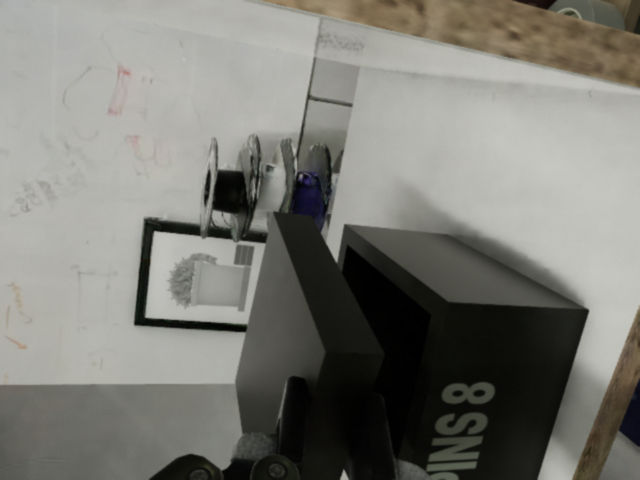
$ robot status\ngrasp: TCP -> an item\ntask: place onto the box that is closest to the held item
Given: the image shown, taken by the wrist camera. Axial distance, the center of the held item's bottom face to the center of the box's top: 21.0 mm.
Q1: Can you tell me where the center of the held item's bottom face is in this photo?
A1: (311, 372)

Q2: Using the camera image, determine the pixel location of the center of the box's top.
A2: (362, 366)

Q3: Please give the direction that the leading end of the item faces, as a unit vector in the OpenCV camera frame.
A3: [0.94, 0.10, 0.32]

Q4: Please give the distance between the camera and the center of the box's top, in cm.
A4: 23.5 cm

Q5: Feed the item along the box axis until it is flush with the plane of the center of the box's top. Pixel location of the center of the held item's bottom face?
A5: (356, 372)

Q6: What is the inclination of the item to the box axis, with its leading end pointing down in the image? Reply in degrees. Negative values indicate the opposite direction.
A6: 1

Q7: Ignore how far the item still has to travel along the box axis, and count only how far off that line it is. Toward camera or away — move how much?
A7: 6 mm toward the camera.

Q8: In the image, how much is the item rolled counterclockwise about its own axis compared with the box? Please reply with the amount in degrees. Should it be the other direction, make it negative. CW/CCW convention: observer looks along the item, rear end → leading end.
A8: -12

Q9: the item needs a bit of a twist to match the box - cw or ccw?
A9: ccw
